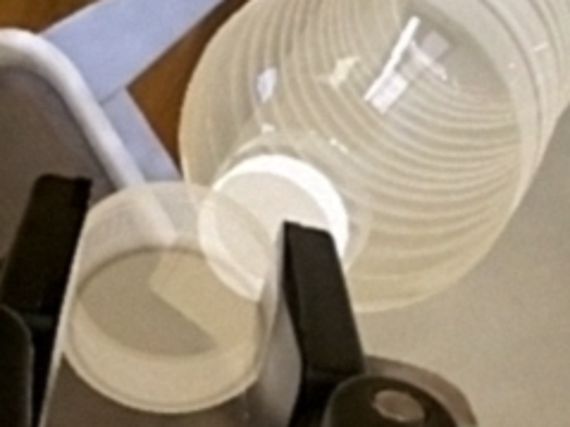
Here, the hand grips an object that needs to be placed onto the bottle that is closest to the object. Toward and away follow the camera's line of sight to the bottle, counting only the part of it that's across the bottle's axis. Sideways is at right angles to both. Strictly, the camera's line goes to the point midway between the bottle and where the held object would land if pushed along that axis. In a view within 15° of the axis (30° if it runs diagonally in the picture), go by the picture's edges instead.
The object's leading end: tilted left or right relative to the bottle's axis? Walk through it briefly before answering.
Leading end at (170, 277)
10 mm back along its center line: (166, 324)
If it were straight, that would be at (135, 313)
The difference has a component of 30.6 px right
At about 8.39 px/mm, that's 30.6 / 8.39 = 3.6 mm
Its back end leans asin(3.6 / 10) = 21° that way, so its leading end points left
=> Left

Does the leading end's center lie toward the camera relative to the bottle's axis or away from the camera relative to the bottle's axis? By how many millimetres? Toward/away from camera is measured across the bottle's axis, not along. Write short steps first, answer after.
Leading end at (170, 277), bottle at (264, 239)
Gap along the axis ≈ 28.2 mm
Pushed straight on, it lands at (252, 197)
Its miss has a component of 21.9 px toward the camera
Scale that way ≈ 5.83 px/mm
Offset = 21.9 / 5.83 = 3.8 mm
=> 3.8 mm toward

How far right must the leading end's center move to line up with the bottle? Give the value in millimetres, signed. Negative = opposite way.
+5.6

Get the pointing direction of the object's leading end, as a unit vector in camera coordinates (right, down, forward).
[0.07, -0.58, 0.81]

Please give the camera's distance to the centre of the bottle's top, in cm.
16.1 cm
